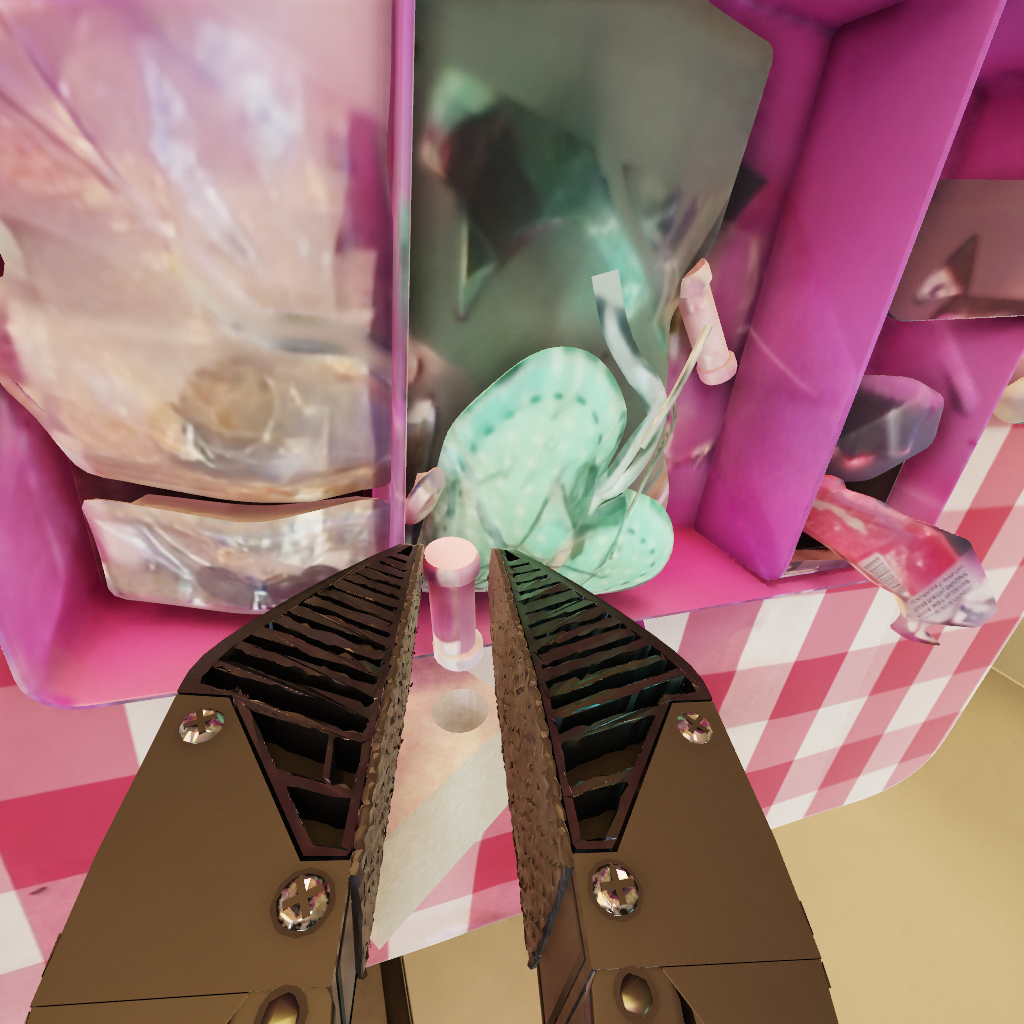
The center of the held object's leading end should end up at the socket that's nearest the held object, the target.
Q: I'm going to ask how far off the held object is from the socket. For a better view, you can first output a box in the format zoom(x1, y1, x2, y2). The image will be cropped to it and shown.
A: zoom(240, 430, 550, 740)
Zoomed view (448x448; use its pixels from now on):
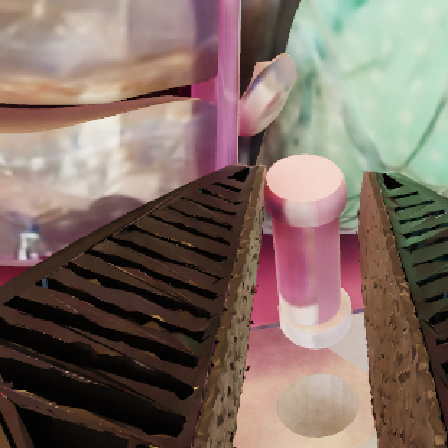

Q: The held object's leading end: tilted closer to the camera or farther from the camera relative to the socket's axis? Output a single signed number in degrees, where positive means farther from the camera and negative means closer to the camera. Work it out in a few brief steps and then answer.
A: If it were straight, the held object would be seen about 48° from end-on
It's seen about 40° from end-on
Its rear end leans 48 - 40 = 8° closer to the camera, so its leading end points farther from the camera
Answer: 8

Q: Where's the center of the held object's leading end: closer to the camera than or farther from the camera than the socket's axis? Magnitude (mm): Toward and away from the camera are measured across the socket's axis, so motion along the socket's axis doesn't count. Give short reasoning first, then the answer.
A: Leading end at [315, 323], socket at [318, 404]
Gap along the axis ≈ 19.5 mm
Pushed straight in, it lands at [318, 402]
Its miss has a component of 1.5 px farther from the camera
Scale that way ≈ 4.17 px/mm
Offset = 1.5 / 4.17 = 0.4 mm
Answer: 0.4 mm farther
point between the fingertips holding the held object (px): [313, 186]
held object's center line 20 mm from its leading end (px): [315, 240]
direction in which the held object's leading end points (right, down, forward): [-0.05, 0.82, 0.57]
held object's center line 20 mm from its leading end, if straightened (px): [312, 230]
